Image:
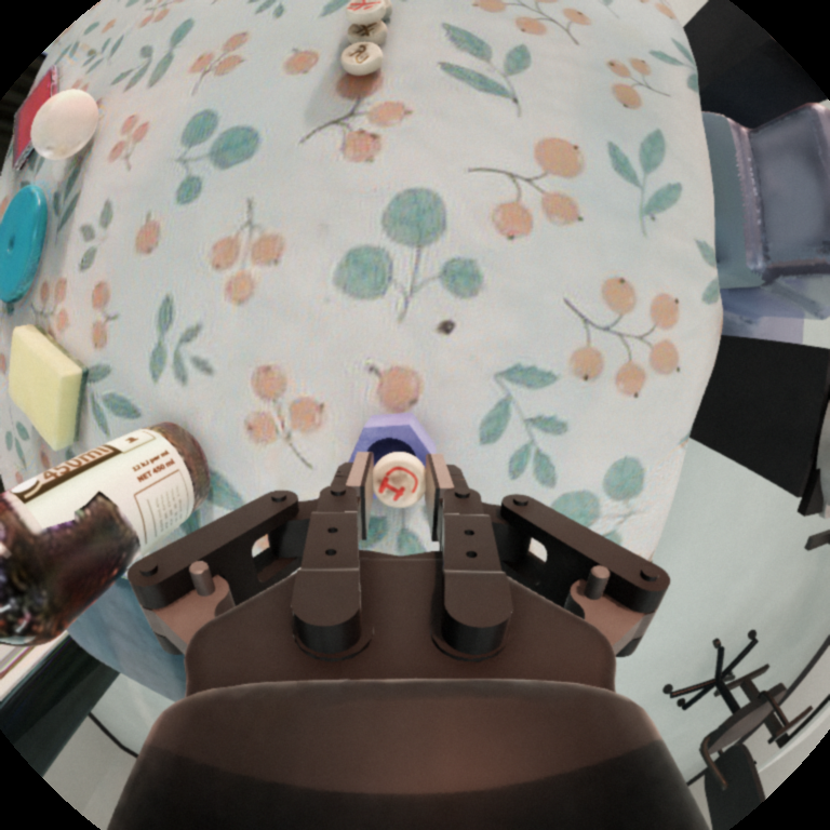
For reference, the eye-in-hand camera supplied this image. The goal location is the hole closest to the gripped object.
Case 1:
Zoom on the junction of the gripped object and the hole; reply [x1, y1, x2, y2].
[340, 410, 490, 560]
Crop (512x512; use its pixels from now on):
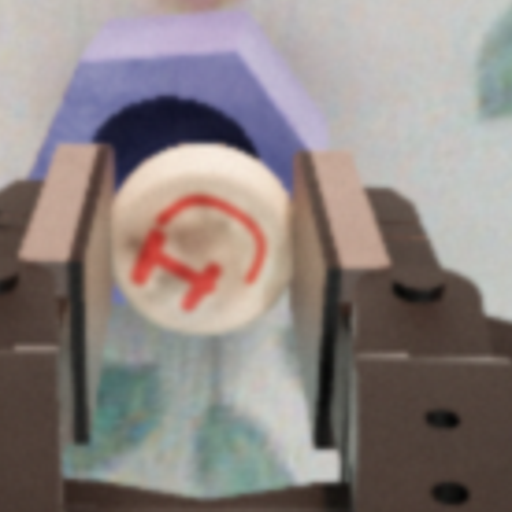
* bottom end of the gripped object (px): [202, 224]
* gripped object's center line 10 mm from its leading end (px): [201, 256]
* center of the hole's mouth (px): [172, 183]
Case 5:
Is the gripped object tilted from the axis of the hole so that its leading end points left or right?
left
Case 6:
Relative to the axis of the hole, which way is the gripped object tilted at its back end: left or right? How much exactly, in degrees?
4° right
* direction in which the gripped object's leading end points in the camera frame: [-0.03, -0.24, 0.97]
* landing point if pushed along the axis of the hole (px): [211, 189]
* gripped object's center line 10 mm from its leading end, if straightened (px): [195, 256]
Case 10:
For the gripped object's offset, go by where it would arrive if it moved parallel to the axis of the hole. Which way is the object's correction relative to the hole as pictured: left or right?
Left
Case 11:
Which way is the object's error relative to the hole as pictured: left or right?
Right
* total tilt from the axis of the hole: 5°
